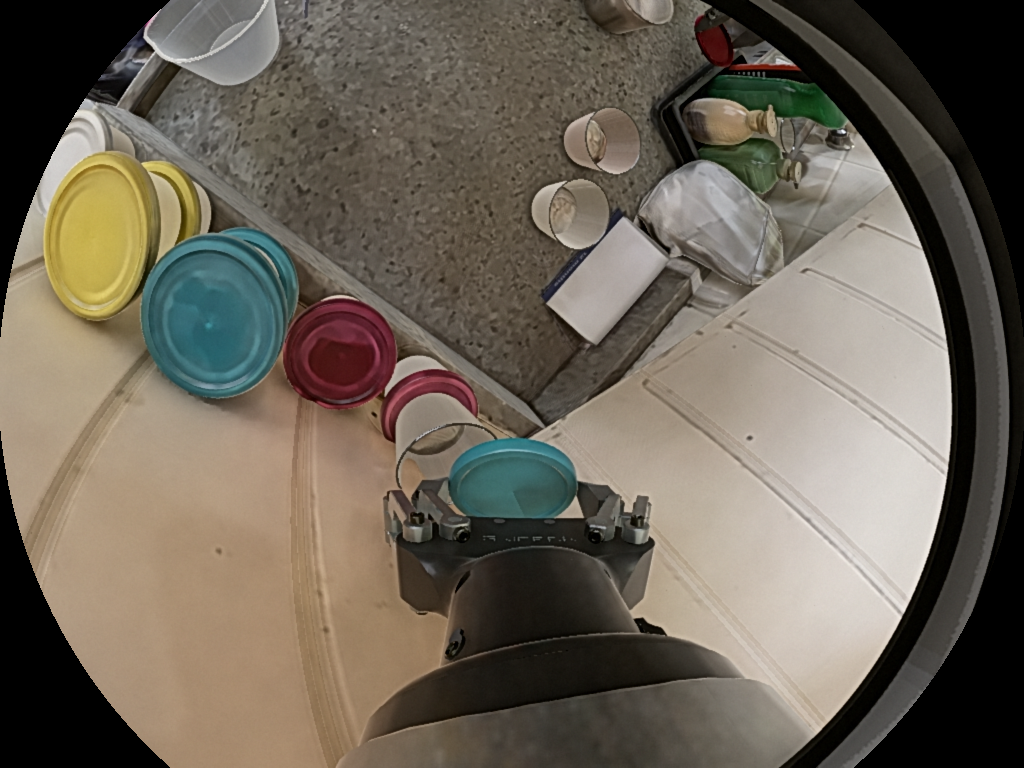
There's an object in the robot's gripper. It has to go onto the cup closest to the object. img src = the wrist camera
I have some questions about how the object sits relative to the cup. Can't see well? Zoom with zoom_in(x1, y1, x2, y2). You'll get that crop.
zoom_in(350, 290, 690, 630)
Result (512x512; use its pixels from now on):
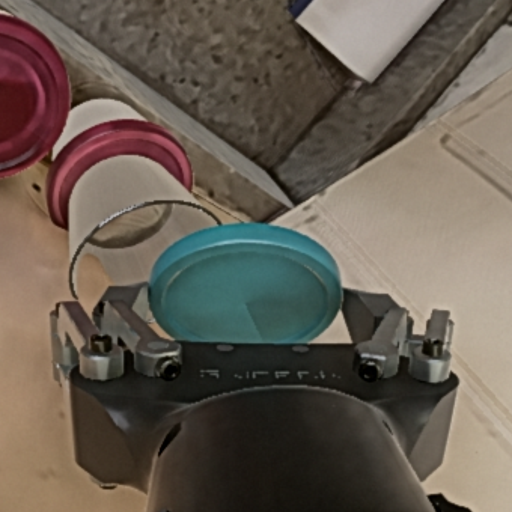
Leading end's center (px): [245, 291]
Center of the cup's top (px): [152, 269]
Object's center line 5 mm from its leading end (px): [245, 301]
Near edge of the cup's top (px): [118, 213]
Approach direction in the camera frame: [-0.42, -0.49, 0.76]
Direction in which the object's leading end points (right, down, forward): [-0.02, -0.57, 0.82]
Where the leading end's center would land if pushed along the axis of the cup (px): [215, 243]

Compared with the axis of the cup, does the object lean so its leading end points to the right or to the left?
Right
